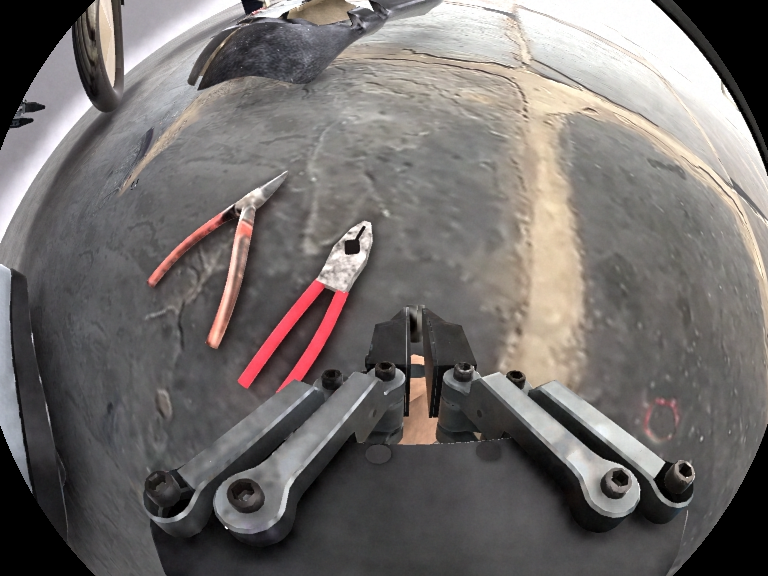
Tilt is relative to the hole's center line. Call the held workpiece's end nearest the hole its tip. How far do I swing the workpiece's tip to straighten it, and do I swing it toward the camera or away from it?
9°, away from the camera
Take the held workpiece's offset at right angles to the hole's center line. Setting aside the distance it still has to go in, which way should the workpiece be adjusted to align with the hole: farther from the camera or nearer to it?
Farther
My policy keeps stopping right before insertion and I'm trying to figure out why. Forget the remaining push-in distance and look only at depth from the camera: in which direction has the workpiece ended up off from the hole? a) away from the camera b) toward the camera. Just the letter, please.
b
